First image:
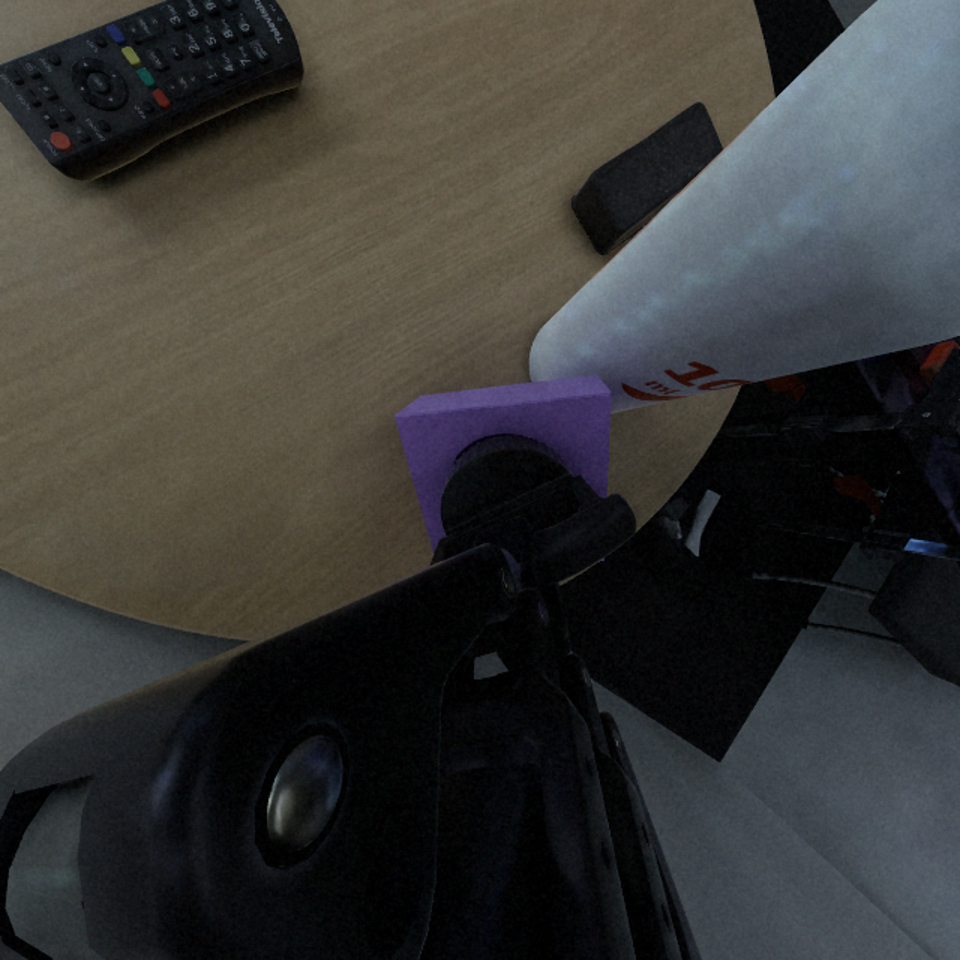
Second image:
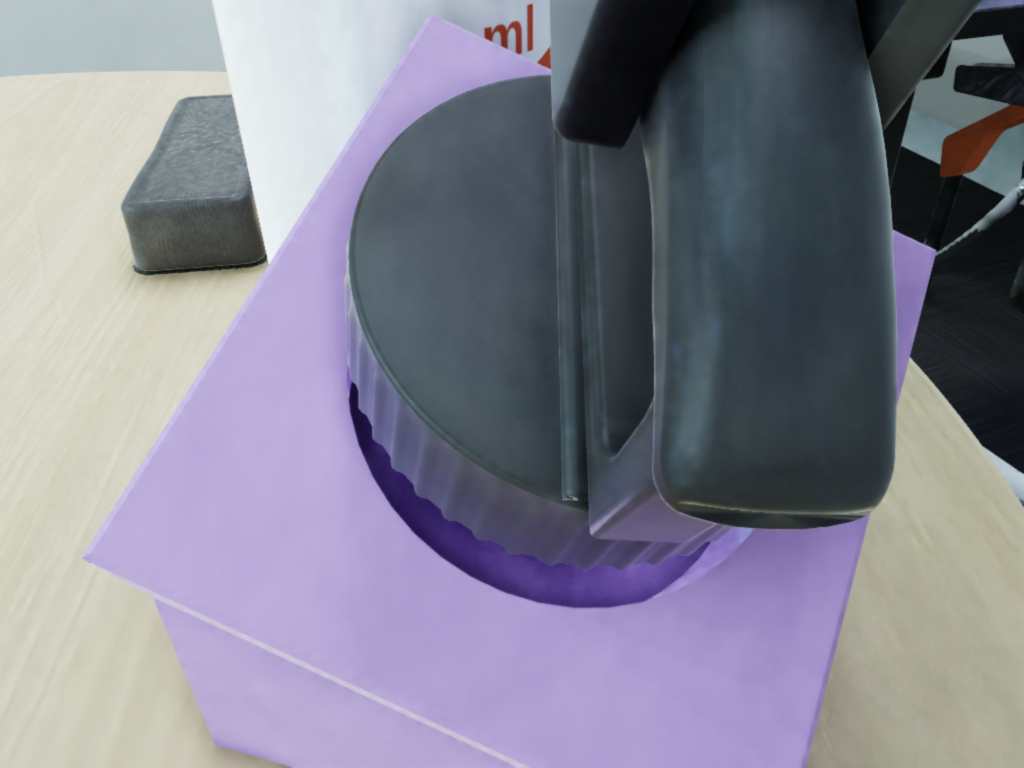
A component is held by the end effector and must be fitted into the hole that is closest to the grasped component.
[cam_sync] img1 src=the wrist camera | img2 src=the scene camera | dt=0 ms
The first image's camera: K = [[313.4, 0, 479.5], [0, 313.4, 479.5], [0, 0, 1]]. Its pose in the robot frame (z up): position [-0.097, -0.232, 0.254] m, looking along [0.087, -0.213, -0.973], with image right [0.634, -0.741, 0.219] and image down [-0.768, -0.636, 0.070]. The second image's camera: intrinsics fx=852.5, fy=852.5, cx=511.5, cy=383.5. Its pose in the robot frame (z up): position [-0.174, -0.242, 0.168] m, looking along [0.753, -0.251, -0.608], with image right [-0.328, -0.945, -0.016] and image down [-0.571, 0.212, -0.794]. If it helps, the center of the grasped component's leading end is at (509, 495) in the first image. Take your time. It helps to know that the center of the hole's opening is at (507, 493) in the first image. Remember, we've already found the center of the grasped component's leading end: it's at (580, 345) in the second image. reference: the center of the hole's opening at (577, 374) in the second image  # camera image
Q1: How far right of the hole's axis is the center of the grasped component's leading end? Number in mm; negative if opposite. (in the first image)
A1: 1.3

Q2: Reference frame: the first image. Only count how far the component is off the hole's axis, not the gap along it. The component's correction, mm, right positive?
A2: -1.3 mm

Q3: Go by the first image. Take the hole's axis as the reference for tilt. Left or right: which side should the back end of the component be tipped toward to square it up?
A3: Left

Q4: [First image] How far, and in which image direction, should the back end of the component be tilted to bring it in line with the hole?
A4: 6° to the left

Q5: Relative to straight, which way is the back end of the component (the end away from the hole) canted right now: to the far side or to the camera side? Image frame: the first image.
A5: Camera side

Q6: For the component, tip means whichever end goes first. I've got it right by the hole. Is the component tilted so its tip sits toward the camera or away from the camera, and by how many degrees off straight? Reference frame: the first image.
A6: Tip away from the camera, 4°

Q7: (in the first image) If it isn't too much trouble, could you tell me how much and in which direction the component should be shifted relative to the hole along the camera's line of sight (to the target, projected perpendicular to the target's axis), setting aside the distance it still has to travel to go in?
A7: 2.2 mm away from the camera
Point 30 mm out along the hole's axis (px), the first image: (501, 526)
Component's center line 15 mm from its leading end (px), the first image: (510, 510)
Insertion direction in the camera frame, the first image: [0.16, -0.48, 0.86]
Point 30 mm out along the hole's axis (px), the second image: (636, 285)
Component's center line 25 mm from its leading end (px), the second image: (629, 241)
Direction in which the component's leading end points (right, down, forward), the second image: [-0.17, 0.47, 0.87]
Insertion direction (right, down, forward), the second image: [-0.17, 0.35, 0.92]
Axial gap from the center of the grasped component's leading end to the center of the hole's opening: 5.8 mm
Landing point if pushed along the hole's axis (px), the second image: (571, 360)
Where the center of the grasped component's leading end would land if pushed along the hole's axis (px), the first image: (510, 490)

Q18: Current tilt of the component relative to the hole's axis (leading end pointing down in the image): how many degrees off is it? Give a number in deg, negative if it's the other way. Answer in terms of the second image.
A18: 8
